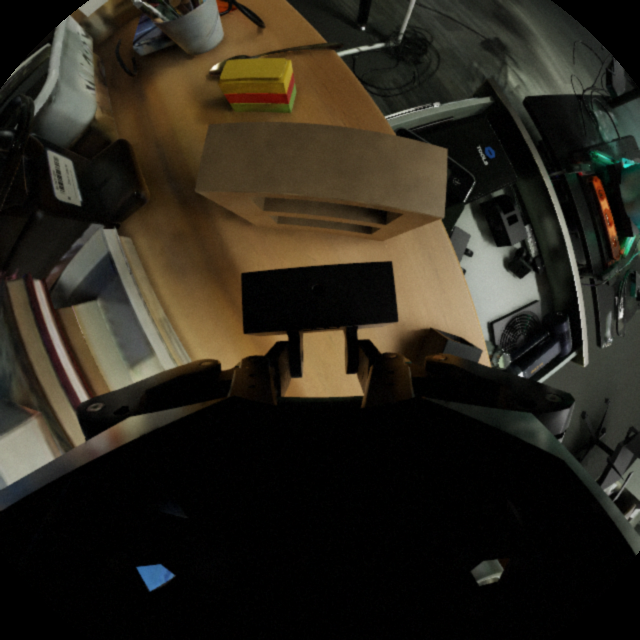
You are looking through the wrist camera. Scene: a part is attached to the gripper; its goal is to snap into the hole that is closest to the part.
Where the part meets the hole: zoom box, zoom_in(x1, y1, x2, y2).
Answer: zoom_in(180, 120, 450, 390)
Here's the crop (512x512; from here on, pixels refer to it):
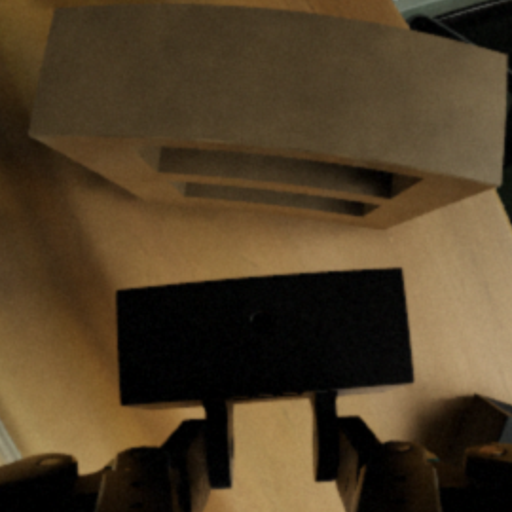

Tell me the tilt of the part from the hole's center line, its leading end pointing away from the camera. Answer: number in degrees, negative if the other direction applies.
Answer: 17

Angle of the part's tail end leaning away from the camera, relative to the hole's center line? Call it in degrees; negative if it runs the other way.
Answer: -17

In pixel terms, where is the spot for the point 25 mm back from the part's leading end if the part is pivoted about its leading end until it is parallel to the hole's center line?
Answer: [249, 377]

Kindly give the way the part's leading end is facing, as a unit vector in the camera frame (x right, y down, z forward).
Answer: [-0.08, -0.99, 0.09]

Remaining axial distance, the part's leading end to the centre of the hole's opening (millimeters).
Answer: 37.0 mm

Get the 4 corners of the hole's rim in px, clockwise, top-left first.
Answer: [125, 144], [424, 178], [390, 199], [157, 172]

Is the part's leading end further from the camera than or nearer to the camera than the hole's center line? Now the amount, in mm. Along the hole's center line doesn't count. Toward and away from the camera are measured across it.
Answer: Hard to tell from this view: somewhere between 9.0 mm nearer and 3.0 mm further. I'd look again from closer, or from another side.

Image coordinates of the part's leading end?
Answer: [259, 293]

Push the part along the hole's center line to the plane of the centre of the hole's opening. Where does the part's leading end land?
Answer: [274, 168]

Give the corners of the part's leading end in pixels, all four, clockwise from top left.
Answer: [114, 289], [402, 267], [375, 300], [146, 317]

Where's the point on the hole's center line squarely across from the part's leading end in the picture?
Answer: [259, 293]

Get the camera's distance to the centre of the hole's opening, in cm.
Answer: 15.6 cm
